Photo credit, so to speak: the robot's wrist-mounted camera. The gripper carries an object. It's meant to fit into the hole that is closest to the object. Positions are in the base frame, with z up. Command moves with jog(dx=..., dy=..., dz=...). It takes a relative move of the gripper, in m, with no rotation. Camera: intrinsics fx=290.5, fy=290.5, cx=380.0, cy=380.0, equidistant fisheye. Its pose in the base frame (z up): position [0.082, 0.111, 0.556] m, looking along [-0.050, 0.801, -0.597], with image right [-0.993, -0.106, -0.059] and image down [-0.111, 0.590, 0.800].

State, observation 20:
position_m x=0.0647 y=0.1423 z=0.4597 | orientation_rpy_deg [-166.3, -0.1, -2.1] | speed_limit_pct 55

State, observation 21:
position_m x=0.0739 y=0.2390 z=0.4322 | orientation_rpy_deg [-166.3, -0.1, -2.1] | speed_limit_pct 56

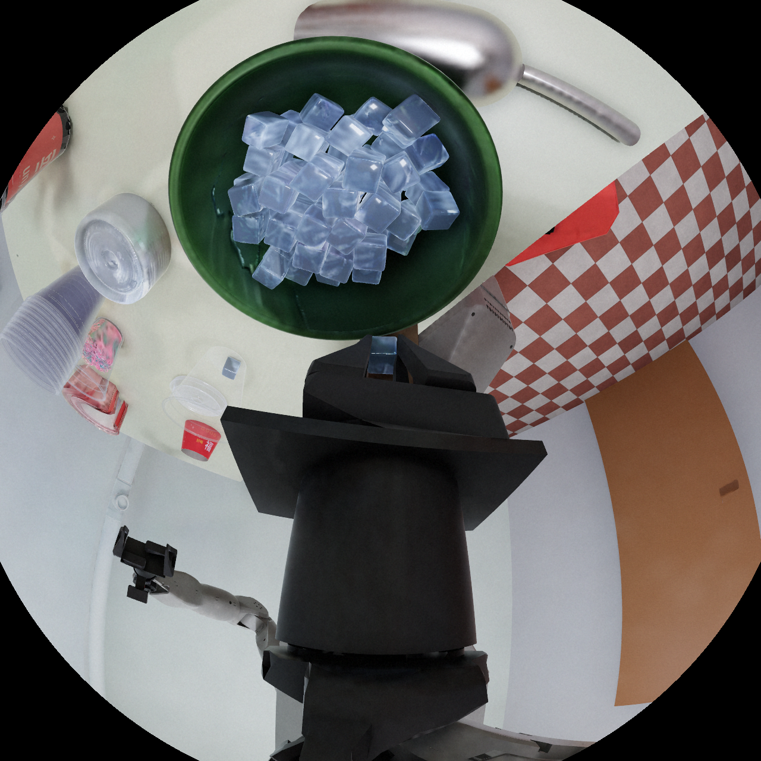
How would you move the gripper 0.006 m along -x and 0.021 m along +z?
jog(dx=-0.0060, dy=0.0000, dz=0.0210)

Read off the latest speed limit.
56%

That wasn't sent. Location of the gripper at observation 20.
x=0.0647 y=0.1423 z=0.4597

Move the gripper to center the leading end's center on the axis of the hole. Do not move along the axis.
jog(dx=0.0000, dy=0.0000, dz=-0.0002)
